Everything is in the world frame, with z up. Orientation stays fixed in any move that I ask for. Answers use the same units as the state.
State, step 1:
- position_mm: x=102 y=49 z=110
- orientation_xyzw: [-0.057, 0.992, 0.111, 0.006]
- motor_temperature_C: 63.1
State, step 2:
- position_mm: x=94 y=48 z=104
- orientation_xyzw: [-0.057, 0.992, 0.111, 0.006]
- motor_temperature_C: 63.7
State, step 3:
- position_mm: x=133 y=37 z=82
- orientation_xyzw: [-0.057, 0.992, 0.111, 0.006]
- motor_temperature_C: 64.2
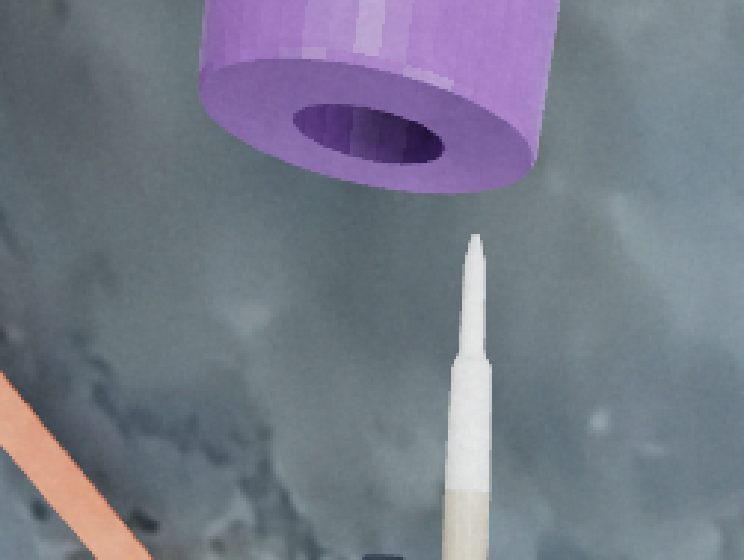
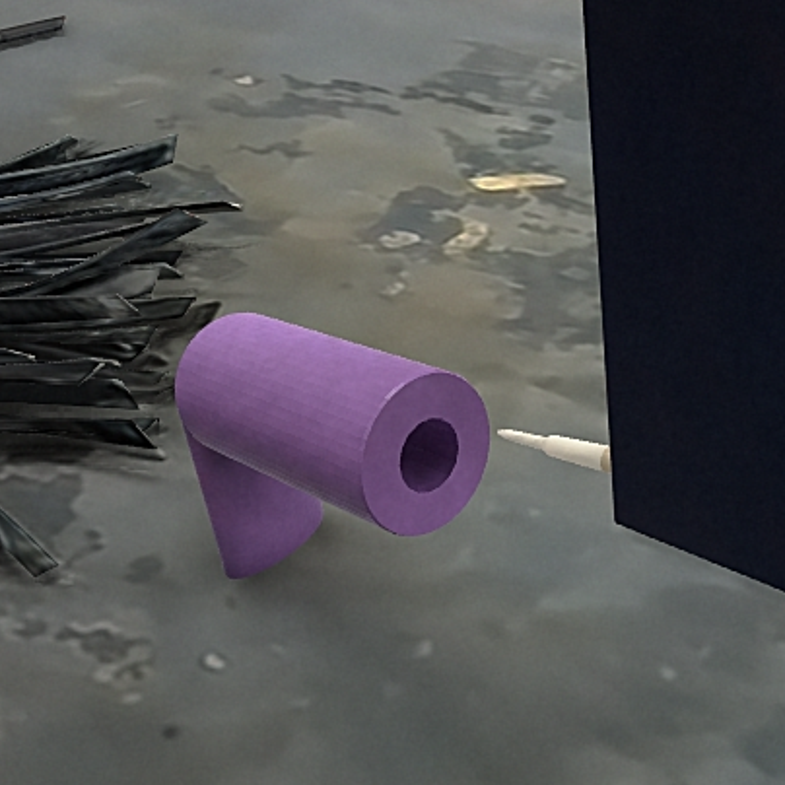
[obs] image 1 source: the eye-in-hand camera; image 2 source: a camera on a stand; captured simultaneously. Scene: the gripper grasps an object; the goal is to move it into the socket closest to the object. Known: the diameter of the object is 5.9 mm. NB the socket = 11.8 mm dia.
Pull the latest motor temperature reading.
64.2 C

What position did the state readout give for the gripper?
x=133 y=37 z=82

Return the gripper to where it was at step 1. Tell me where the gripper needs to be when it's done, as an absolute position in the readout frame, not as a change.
x=102 y=49 z=110
